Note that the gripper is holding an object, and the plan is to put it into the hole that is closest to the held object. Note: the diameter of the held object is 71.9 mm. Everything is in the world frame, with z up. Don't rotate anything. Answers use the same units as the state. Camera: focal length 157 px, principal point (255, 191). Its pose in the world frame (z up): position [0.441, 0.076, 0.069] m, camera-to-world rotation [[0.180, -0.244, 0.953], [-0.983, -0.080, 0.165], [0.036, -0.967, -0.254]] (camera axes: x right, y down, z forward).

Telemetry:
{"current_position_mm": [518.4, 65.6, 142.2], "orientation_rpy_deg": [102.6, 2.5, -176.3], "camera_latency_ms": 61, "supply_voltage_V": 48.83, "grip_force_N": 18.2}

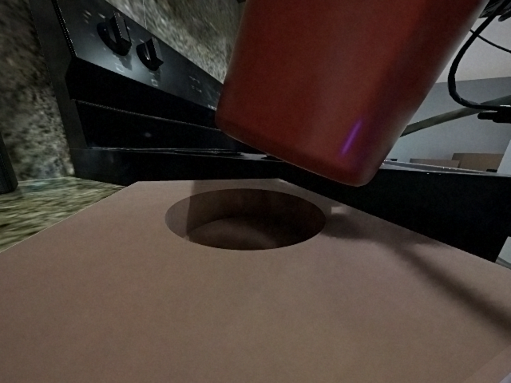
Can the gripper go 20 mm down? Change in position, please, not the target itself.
[0.0, 0.0, -20.0]
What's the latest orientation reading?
[102.6, 2.5, -176.3]
